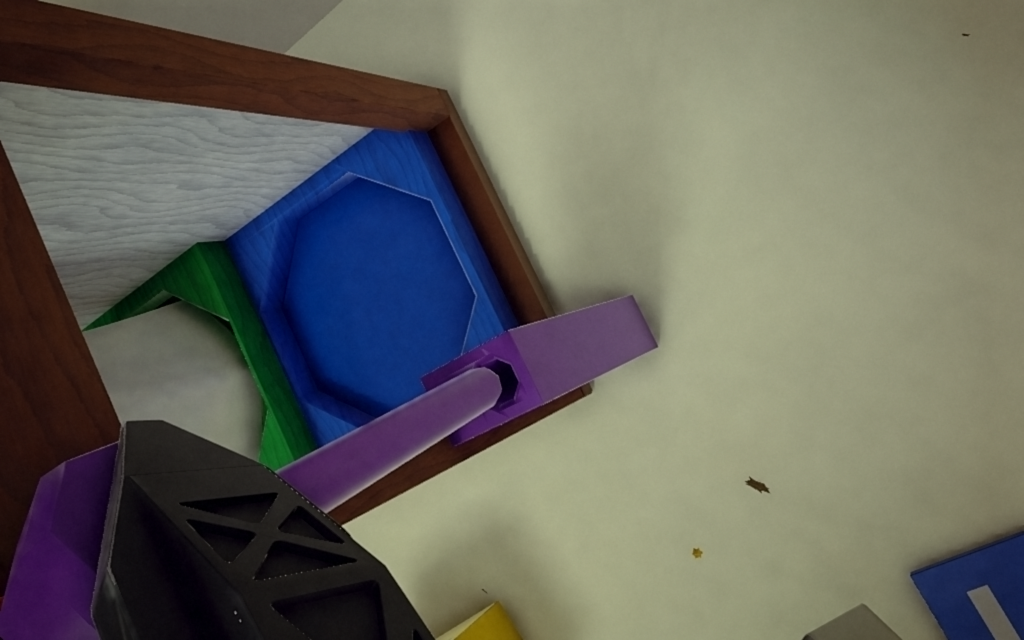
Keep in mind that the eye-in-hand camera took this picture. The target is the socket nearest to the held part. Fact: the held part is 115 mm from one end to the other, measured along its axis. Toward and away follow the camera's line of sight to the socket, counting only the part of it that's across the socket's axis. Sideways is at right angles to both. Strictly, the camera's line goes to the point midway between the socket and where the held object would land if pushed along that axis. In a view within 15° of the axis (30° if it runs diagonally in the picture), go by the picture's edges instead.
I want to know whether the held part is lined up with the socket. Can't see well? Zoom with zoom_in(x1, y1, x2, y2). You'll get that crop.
zoom_in(400, 280, 610, 490)
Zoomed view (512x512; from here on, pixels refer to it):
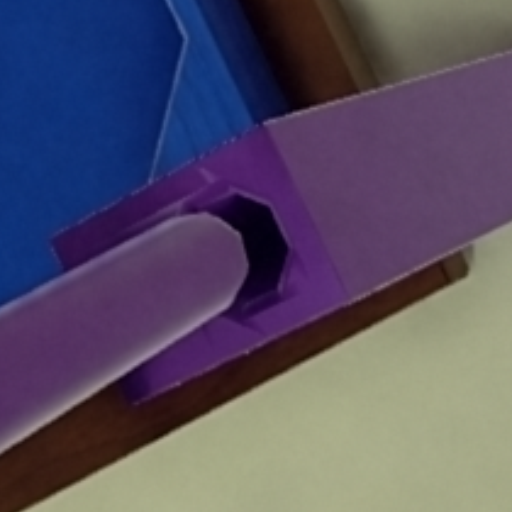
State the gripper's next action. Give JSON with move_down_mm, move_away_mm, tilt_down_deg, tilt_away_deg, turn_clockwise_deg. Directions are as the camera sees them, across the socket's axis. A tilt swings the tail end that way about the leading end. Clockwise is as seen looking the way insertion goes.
{"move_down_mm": 0.3, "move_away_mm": 6.6, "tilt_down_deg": -4, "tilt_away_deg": 2, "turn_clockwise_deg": 0}
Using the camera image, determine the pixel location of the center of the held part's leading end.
[213, 254]
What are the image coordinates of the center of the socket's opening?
[230, 250]
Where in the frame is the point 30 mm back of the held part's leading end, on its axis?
[57, 344]
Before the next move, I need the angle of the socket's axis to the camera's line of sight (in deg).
30.5°
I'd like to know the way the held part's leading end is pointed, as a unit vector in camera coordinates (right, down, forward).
[0.40, -0.18, 0.90]
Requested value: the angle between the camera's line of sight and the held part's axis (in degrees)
29.4°
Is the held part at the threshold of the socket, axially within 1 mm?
no
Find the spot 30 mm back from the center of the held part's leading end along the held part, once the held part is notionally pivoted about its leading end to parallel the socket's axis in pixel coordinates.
[38, 322]
